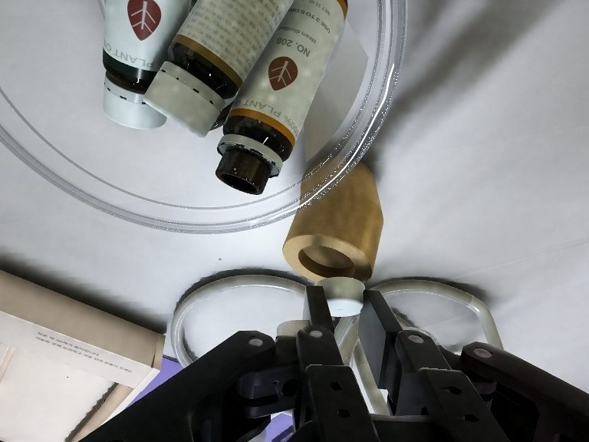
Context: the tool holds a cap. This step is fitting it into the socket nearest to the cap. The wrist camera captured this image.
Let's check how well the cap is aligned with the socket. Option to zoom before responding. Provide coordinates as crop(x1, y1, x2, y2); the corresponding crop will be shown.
crop(240, 190, 410, 360)
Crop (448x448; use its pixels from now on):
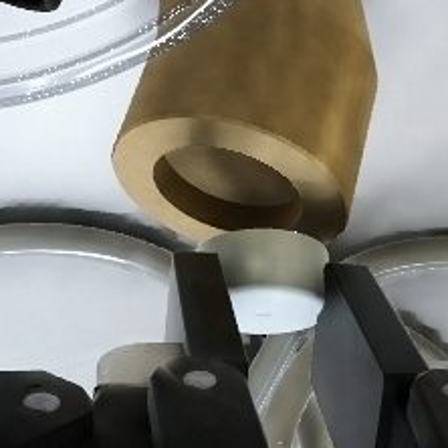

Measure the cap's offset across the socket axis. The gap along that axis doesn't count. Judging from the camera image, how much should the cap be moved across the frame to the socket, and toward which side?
8.4 mm toward the left

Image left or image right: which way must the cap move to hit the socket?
Image left

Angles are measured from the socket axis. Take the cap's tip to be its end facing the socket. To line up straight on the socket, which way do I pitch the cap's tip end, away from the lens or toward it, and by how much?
Away from the lens, 4°

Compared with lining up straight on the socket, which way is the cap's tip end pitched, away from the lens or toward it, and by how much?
Toward the lens, 4°

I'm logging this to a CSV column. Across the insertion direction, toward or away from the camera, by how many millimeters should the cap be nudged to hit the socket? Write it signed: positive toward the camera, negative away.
3.4

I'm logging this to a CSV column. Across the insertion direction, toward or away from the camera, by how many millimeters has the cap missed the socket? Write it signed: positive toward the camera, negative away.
-3.4

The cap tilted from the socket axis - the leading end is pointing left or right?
left

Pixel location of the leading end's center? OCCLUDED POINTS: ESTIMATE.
(261, 255)

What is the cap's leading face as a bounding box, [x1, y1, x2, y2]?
[195, 228, 328, 279]

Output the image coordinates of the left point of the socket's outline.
(152, 170)

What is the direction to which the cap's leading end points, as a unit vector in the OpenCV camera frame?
[0.03, -0.85, 0.52]

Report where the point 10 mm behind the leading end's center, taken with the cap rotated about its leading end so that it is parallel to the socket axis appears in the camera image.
(246, 308)

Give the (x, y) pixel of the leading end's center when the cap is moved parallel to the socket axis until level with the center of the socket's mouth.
(271, 216)

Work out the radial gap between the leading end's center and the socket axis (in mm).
9.1 mm
